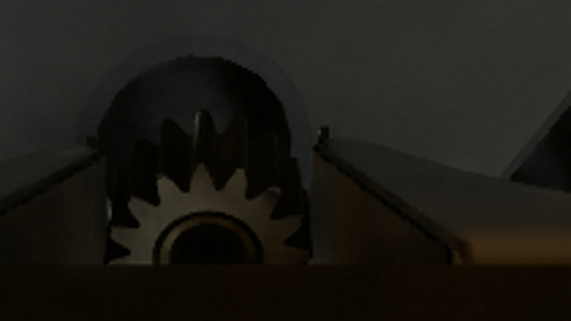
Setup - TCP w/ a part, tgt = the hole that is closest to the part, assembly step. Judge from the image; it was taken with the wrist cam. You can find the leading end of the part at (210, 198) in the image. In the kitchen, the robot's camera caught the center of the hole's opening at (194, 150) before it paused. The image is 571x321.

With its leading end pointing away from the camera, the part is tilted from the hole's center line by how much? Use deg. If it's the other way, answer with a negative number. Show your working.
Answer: Leading end at (210, 198)
10 mm back along its center line: (208, 246)
If it were straight, that would be at (224, 239)
The difference has a component of 1.6 px further from the camera
At about 10.14 px/mm, that's 1.6 / 10.14 = 0.2 mm
Its tail end leans asin(0.2 / 10) = 1° that way, so its leading end points nearer to the camera
Answer: -1
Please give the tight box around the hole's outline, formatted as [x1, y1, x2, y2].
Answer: [95, 55, 291, 240]
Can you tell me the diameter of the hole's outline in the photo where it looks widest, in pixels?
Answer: 197 px
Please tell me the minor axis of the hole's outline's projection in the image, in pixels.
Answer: 182 px
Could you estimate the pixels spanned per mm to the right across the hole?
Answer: 9.7
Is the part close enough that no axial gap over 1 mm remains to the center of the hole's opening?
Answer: No
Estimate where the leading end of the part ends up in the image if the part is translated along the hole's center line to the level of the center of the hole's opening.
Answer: (194, 150)
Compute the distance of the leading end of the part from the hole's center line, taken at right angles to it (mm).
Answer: 0.0 mm
